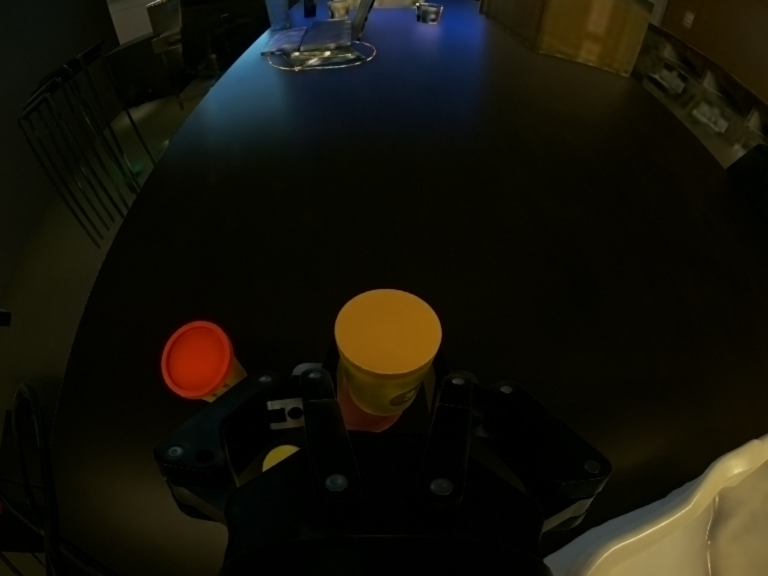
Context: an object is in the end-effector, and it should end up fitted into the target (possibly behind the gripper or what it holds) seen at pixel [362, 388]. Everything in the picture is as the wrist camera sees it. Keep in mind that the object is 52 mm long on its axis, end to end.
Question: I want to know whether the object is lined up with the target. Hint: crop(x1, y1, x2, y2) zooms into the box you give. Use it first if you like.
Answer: crop(290, 290, 510, 510)
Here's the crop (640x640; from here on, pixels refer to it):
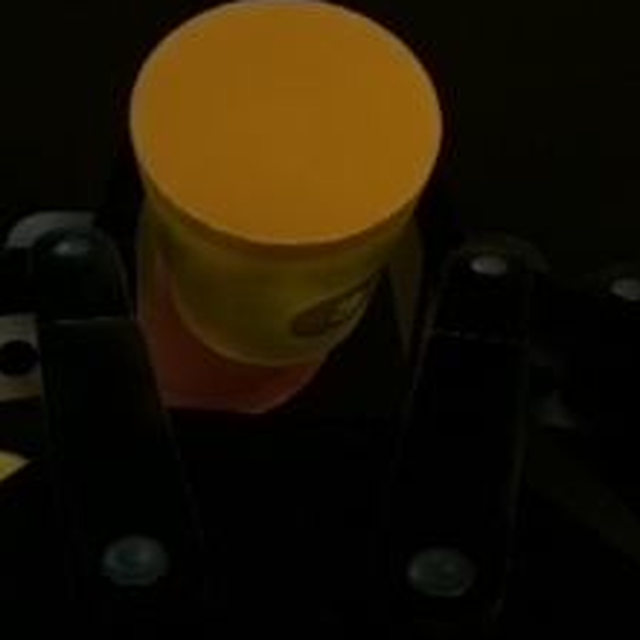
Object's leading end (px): (270, 276)
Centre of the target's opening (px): (210, 286)
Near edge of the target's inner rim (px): (217, 396)
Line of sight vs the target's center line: 15.7 degrees
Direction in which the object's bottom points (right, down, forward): [-0.05, 0.70, 0.71]
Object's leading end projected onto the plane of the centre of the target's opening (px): (269, 295)
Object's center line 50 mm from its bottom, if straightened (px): (273, 179)
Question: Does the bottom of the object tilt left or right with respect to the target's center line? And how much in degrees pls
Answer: Left, 3.1 degrees
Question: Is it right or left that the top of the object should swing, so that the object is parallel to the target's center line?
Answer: Left
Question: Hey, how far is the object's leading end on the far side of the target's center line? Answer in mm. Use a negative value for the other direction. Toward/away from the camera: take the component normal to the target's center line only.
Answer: -2.8
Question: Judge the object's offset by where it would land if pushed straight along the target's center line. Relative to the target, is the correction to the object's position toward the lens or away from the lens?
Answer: Away from the lens
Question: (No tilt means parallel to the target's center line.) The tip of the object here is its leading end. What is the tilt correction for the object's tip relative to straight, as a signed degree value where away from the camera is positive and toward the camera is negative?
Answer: +11.9°
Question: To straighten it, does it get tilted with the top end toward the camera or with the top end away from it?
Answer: Top toward
